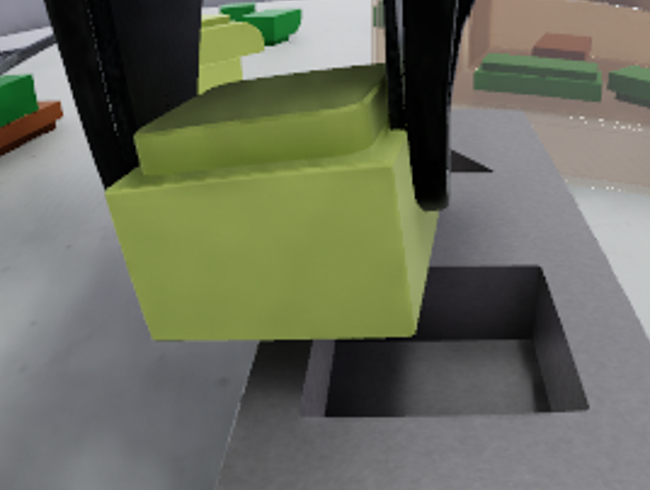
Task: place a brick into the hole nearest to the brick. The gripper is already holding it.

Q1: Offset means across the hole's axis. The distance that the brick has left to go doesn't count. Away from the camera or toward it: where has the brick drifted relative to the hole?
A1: Away from it
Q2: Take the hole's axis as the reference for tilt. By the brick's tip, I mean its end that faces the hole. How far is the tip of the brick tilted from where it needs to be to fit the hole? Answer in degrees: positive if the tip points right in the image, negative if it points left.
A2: +5.8°
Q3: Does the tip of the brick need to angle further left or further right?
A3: Further left
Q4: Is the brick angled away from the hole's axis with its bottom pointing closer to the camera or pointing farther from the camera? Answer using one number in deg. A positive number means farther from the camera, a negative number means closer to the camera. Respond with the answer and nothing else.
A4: -3.1
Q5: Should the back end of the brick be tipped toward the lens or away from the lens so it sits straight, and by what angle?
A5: Toward the lens, 3.1°
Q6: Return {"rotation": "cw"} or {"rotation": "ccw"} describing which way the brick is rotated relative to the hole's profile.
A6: {"rotation": "cw"}
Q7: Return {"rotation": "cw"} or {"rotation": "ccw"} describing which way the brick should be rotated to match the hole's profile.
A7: {"rotation": "ccw"}
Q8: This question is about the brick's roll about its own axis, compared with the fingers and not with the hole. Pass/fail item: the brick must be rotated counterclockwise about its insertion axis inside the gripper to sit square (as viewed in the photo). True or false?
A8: True
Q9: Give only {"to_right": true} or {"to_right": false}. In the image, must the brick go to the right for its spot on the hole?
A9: {"to_right": true}
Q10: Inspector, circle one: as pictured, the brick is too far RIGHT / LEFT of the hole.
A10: Left
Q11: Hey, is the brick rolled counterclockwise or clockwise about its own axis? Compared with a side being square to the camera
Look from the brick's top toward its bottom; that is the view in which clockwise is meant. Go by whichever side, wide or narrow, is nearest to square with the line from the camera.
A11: Clockwise
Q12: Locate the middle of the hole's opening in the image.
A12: (439, 329)
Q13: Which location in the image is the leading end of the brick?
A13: (308, 271)
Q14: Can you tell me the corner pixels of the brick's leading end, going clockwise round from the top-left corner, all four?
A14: (240, 228), (439, 215), (415, 338), (150, 342)
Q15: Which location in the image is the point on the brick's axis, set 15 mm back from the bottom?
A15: (286, 163)
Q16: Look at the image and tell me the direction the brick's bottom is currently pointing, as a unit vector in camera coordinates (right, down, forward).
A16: [0.09, 0.88, 0.46]
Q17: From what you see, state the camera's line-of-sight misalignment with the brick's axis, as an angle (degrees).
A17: 63.8
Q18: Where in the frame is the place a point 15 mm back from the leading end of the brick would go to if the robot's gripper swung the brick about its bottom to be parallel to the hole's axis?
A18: (298, 164)
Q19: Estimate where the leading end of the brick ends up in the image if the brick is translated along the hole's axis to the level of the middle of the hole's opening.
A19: (313, 316)
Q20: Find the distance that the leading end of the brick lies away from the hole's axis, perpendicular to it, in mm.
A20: 17.4
